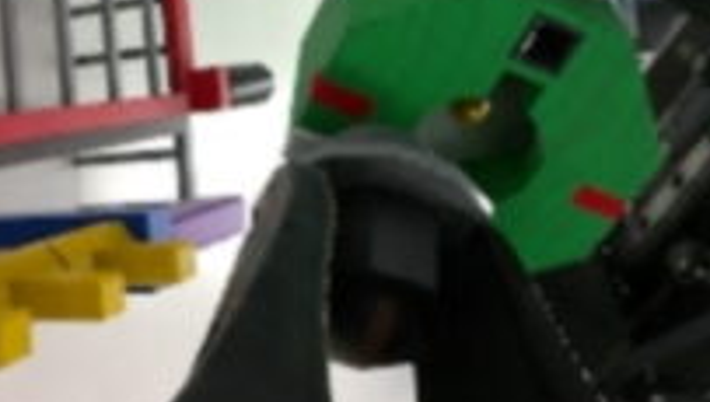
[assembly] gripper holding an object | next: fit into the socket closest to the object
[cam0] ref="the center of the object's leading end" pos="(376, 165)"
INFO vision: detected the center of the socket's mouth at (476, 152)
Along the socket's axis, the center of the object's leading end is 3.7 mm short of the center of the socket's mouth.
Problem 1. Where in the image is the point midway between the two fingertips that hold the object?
(371, 238)
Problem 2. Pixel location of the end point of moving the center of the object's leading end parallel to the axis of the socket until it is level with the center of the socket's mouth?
(376, 152)
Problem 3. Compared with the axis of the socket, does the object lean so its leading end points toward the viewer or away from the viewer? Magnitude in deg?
9.7° toward
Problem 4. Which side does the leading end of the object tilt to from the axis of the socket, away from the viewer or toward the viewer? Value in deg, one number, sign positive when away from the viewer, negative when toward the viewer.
-9.7
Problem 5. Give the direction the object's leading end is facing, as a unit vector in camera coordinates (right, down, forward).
[0.05, -0.61, 0.79]
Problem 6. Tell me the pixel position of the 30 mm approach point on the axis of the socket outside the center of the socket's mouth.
(497, 271)
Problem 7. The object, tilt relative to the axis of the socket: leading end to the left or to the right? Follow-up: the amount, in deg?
4.2° right
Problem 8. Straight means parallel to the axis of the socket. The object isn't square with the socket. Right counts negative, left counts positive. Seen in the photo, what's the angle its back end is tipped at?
4.2°
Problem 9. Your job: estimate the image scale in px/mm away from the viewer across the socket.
4.3
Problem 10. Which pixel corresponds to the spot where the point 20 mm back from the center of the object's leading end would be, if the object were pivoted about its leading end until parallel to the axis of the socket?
(376, 242)
